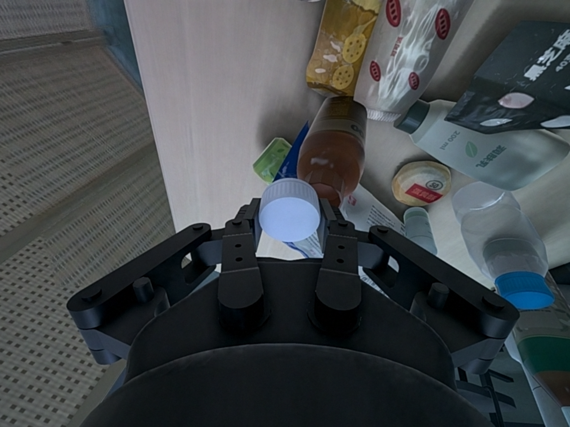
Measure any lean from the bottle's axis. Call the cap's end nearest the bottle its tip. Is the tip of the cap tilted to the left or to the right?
The tip is tilted to the left.

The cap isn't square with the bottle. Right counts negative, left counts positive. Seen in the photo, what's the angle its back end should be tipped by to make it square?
14.1°

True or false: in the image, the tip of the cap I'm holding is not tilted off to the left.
False

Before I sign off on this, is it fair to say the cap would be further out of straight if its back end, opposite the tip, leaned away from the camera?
No

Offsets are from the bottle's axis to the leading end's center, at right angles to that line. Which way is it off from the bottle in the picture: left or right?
Left

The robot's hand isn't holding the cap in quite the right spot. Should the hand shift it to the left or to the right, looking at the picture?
It should shift it to the right.

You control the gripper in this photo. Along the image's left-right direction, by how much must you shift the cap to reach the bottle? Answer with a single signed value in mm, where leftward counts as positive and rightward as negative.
-20 mm

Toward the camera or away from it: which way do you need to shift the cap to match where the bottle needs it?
Away

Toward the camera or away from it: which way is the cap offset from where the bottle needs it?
Toward

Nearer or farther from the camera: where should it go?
farther
